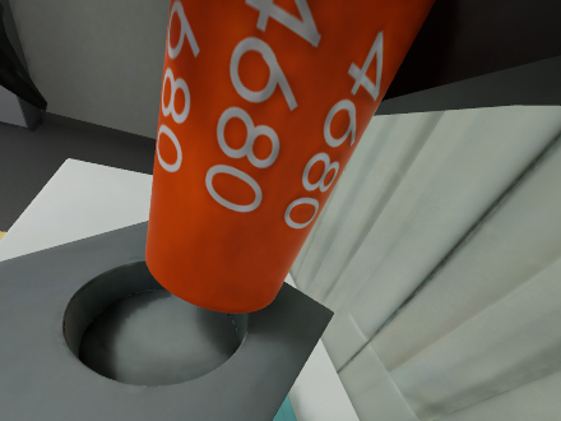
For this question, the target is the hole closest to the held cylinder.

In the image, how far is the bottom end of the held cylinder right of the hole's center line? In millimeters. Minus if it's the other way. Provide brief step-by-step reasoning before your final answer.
Bottom at [217, 268], hole at [168, 309]
Gap along the axis ≈ 7.2 mm
Pushed straight in, it lands at [215, 283]
Its miss has a component of 43.3 px right
Scale that way ≈ 3.04 px/mm
Offset = 43.3 / 3.04 = 14.2 mm
So: +14.2

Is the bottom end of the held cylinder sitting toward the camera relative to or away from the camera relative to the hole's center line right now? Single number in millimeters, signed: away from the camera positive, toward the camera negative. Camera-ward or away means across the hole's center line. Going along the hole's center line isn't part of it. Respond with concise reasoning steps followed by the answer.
Bottom at [217, 268], hole at [168, 309]
Gap along the axis ≈ 7.2 mm
Pushed straight in, it lands at [215, 283]
Its miss has a component of 30.5 px away from the camera
Scale that way ≈ 2.01 px/mm
Offset = 30.5 / 2.01 = 15.2 mm
So: +15.2
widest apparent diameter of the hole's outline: 184 px
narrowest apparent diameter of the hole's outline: 125 px
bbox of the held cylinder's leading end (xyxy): [145, 233, 276, 314]
